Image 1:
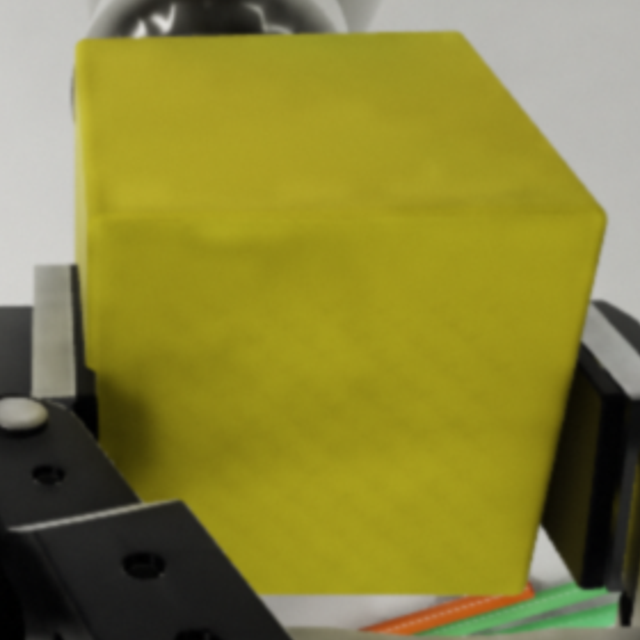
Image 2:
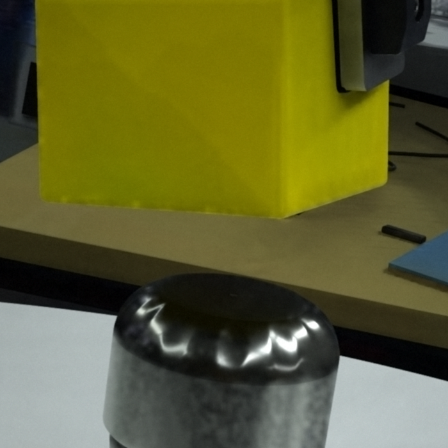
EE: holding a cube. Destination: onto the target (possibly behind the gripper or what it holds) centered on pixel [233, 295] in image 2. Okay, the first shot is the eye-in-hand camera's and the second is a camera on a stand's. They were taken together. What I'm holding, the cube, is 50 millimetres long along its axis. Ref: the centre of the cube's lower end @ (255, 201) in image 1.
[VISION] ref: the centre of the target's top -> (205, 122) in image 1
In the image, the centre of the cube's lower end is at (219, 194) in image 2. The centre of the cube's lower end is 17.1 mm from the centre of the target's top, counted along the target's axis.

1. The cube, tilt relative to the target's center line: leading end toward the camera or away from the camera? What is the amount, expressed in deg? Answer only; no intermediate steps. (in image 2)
Toward, 6°

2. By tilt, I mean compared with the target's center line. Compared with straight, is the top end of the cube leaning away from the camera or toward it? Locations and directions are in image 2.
Away

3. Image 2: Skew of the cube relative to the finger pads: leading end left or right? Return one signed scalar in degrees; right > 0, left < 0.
0

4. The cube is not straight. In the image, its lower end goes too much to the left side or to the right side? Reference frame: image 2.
right

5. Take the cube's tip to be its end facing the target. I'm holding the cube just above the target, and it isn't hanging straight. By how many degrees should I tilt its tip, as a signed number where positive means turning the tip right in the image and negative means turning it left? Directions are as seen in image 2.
-8°

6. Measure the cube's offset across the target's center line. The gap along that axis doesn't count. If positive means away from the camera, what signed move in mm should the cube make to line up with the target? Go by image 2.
-7.2 mm

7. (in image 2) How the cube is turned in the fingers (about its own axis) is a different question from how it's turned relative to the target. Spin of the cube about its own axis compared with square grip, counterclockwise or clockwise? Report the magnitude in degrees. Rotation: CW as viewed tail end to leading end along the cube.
0°
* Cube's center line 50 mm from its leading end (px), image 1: (324, 422)
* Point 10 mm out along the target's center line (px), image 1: (201, 149)
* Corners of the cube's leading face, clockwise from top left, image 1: (73, 34), (463, 26), (416, 349), (74, 352)
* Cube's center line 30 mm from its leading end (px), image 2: (218, 32)
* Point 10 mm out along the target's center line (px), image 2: (241, 244)
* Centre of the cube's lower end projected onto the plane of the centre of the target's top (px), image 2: (207, 280)
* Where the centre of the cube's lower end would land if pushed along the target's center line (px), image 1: (258, 151)

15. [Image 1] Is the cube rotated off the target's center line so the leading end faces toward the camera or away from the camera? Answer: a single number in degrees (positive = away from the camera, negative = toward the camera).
-1

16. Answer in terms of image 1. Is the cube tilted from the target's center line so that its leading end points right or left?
Left
